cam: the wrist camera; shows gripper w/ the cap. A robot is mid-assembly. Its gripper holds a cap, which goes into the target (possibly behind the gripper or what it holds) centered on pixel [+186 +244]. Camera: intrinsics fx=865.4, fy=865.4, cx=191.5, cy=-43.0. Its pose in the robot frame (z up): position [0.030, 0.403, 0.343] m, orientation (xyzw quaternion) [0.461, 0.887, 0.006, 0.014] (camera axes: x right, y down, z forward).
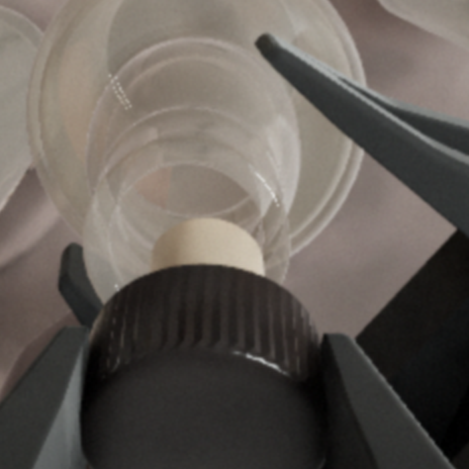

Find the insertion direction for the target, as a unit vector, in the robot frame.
[0.00, 0.00, -1.00]

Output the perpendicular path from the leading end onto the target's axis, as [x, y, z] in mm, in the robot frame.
[1.7, -2.4, 0.0]

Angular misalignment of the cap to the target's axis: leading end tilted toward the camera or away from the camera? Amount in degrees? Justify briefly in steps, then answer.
If it were straight, the cap would be seen about 20° from end-on
It's seen about 44° from end-on
Its tail end leans 44 - 20 = 24° away from the camera, so its leading end points toward the camera
=> 24 degrees toward

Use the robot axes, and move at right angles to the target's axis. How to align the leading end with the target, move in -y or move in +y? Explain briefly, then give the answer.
Move right ≈ -3.0 mm, along [-0.54, 0.84, 0.00]
Move away from the camera ≈ 0.2 mm, along [0.84, 0.54, 0.00]
y: -3.0 × 0.84 + 0.2 × 0.54 = -2.4 mm
=> -y

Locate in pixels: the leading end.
x=206, y=257

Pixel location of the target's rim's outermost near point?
x=189, y=164

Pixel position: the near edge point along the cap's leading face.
x=208, y=213

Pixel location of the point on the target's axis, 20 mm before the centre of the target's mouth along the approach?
x=181, y=302

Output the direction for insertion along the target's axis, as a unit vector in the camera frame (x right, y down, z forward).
[0.02, -0.02, 1.00]

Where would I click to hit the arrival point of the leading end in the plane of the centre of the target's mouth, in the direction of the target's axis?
x=206, y=243
